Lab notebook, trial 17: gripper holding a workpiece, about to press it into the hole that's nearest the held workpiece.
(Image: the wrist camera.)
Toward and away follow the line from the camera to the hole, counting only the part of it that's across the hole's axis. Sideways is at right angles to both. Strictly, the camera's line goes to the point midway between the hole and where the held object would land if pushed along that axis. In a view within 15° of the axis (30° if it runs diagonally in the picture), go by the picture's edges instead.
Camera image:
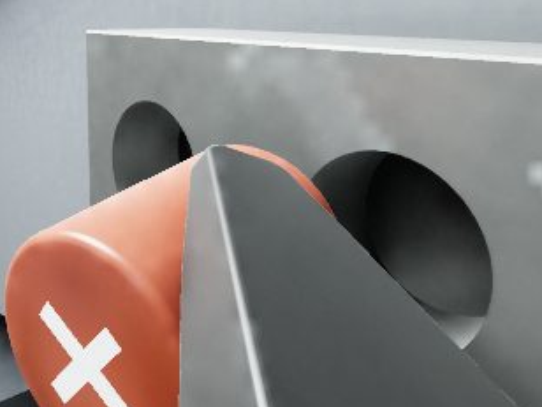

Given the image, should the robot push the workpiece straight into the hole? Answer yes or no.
No. Swing the workpiece's tail end 12° up in the image and 8° farther from the camera, pivoting on its leading end. Move the workpiece 9 mm down in the image and 11 mm closer to the camera. Then push it straight in.
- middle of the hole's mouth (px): [379, 255]
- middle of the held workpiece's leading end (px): [250, 238]
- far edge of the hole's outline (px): [305, 280]
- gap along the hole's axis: 11 mm
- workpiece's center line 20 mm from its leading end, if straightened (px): [136, 276]
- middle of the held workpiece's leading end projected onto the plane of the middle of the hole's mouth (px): [301, 221]
